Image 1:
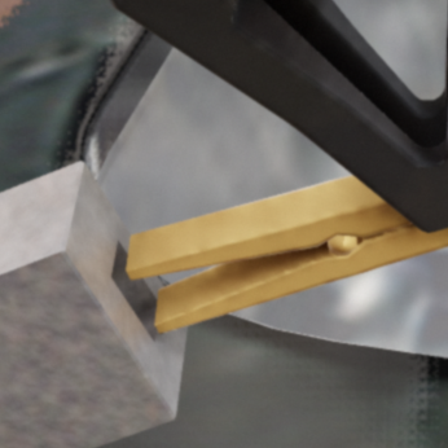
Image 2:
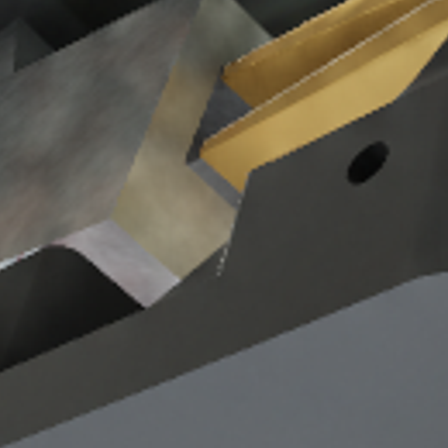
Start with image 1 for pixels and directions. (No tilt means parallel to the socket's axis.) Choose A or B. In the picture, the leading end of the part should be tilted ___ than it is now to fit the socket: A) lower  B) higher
A
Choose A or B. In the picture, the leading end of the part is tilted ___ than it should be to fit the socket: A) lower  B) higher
B
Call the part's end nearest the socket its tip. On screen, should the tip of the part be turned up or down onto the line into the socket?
down
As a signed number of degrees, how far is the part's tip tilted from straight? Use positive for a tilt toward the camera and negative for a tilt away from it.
+4°
